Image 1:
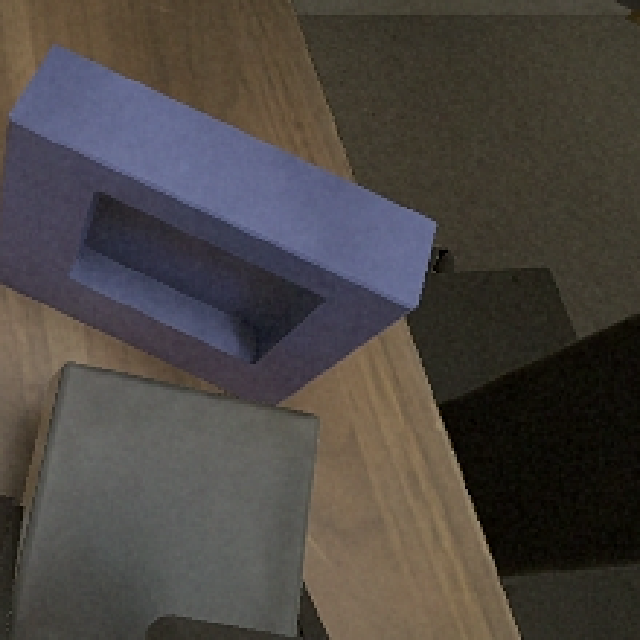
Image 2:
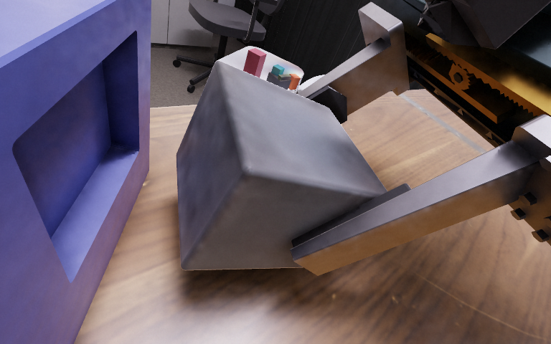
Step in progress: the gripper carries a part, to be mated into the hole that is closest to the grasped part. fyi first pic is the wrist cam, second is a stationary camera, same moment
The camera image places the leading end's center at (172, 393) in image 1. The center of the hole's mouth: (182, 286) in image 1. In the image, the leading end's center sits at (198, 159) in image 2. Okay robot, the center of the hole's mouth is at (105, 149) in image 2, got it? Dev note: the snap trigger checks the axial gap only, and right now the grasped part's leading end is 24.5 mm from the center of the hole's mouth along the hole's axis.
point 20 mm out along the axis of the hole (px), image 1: (152, 358)
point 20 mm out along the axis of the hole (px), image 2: (180, 164)
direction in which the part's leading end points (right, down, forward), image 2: [-0.82, -0.18, -0.54]
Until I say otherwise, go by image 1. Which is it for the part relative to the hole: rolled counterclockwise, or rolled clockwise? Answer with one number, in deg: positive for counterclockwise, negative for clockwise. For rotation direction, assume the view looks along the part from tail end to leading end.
-2
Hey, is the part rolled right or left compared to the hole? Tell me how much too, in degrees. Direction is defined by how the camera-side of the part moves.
right, 2°
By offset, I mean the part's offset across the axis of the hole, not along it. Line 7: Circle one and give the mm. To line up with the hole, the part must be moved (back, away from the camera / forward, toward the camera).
Forward, toward the camera, 4.4 mm
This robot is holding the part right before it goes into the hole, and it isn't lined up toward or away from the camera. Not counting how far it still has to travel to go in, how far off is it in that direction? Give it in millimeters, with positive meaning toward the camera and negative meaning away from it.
-4.4 mm
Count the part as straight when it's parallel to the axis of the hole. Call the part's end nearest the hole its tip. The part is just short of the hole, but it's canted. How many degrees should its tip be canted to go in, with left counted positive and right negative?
-12°
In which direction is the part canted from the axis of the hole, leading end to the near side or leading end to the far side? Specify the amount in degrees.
near side, 14°
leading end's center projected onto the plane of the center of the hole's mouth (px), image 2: (117, 142)
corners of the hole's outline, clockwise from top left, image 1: (95, 189), (327, 298), (253, 365), (67, 277)
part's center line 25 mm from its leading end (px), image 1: (152, 506)
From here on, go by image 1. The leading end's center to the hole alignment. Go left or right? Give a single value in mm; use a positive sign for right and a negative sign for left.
-7.3
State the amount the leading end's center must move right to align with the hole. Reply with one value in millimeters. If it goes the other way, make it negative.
-7.3
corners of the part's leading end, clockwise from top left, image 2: (215, 57), (246, 169), (179, 272), (175, 154)
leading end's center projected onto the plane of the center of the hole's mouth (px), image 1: (207, 305)
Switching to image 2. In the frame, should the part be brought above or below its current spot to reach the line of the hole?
Below
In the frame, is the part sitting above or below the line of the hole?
Above
